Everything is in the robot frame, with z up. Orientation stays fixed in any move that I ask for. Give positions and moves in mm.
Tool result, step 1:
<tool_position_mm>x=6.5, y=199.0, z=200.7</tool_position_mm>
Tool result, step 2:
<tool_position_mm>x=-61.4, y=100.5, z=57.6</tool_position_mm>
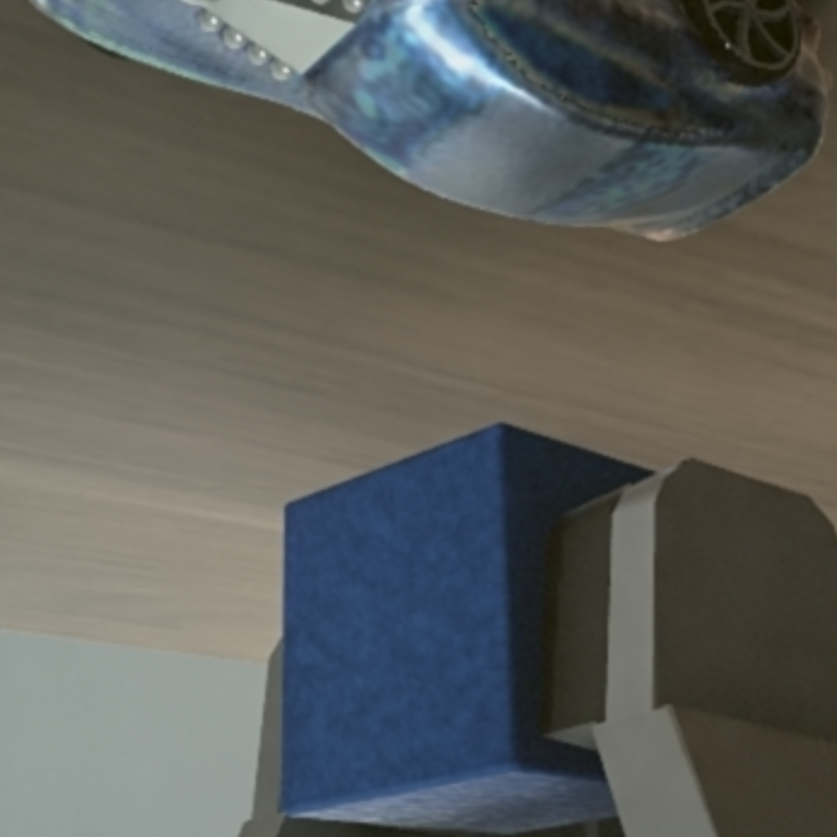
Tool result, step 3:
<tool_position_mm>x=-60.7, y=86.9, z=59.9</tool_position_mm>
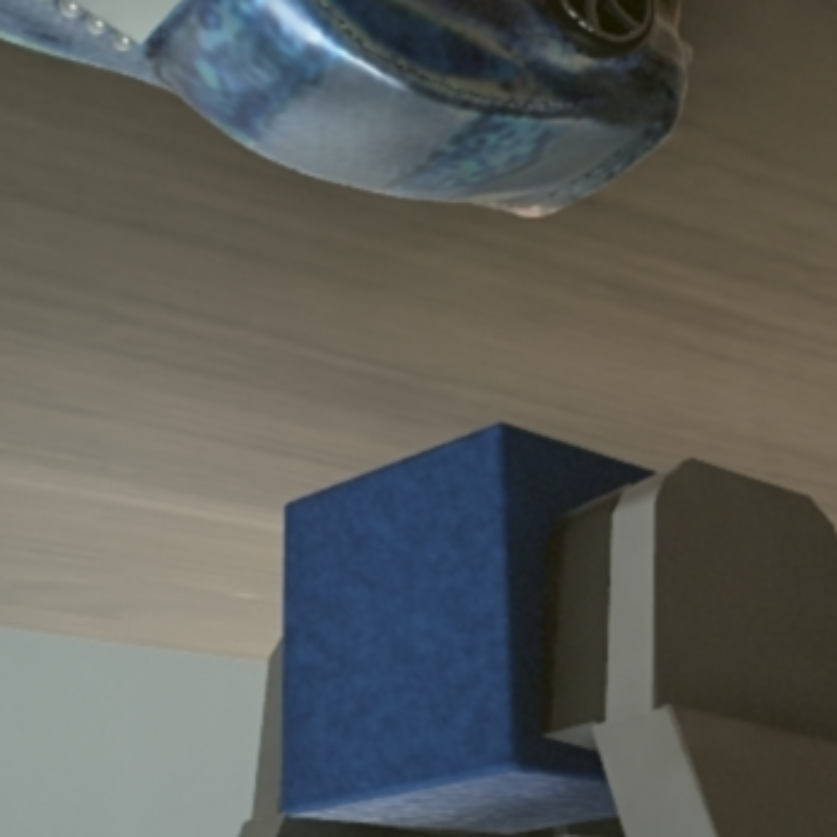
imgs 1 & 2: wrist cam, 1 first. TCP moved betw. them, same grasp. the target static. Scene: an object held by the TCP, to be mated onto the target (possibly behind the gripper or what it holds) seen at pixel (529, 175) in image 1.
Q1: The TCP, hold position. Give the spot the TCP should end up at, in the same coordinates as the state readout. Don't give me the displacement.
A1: x=-60.7, y=86.9, z=59.9
